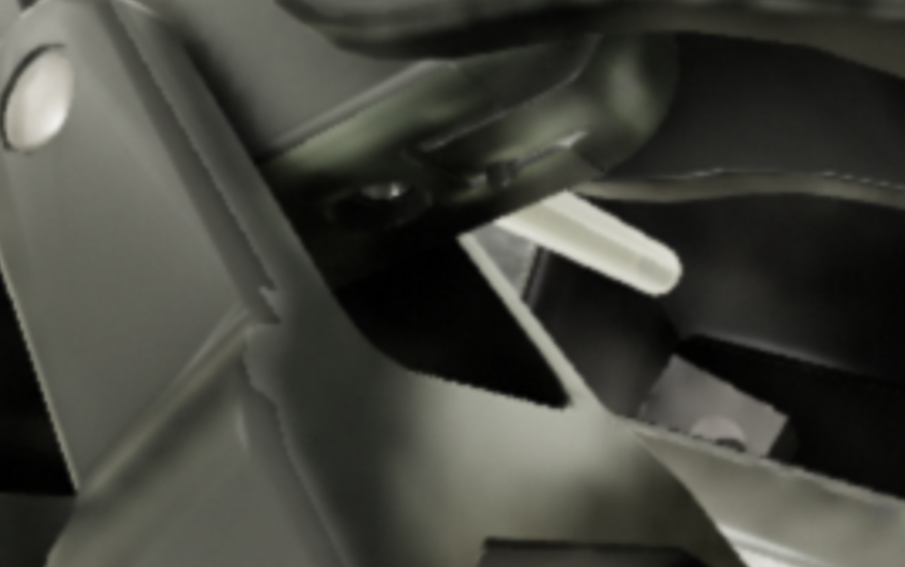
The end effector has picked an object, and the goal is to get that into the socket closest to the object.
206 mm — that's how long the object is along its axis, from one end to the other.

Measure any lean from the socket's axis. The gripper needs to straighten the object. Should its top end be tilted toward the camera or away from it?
away

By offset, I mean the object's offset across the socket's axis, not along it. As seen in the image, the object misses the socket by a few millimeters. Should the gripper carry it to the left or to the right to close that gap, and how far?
To the left, 7 mm

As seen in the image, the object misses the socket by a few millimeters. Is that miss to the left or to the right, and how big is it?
To the right, 7 mm

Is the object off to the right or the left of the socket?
It's off to the right.

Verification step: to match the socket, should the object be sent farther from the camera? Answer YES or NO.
NO

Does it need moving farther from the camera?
No.

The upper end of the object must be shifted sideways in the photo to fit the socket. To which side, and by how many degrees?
Right, 12.4°
